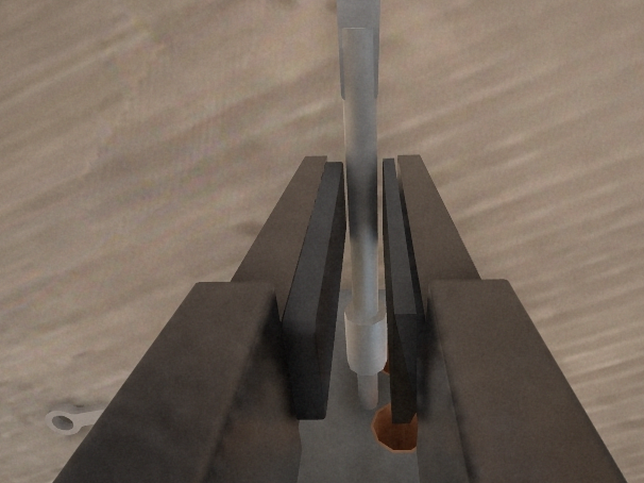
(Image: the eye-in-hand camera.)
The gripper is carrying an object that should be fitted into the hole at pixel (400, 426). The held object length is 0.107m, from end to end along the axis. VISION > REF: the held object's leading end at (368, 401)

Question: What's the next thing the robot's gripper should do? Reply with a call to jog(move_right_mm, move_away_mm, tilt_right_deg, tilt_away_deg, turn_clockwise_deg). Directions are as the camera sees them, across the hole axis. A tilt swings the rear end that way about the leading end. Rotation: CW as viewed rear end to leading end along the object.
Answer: jog(7.9, -5.6, 0, 6, 0)

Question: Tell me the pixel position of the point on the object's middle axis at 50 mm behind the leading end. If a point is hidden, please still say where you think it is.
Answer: (364, 230)

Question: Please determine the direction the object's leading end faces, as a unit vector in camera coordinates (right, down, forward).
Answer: [0.01, 0.87, 0.50]

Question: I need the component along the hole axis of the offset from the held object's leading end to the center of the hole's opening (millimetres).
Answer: 1 mm

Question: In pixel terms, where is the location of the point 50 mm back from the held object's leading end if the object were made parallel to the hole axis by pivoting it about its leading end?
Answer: (366, 217)

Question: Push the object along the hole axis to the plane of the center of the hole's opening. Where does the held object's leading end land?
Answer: (368, 405)

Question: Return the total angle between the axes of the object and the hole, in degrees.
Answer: 6°
